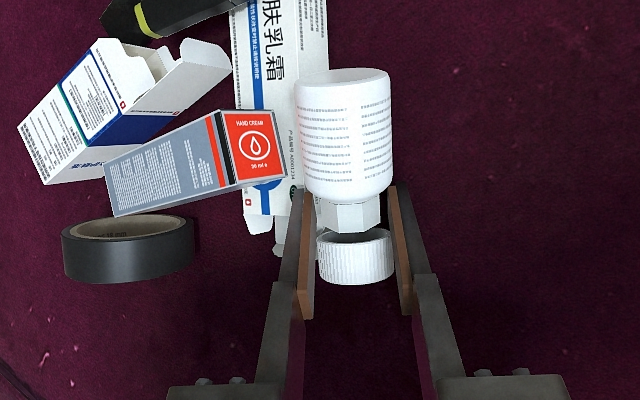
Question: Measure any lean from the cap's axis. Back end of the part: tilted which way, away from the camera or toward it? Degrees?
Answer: Toward the camera, 17°

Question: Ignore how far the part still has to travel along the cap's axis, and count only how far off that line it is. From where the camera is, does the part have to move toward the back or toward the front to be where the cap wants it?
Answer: front

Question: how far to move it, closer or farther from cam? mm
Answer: closer, 4.2 mm

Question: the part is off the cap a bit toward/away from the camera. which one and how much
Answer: away, 4.2 mm
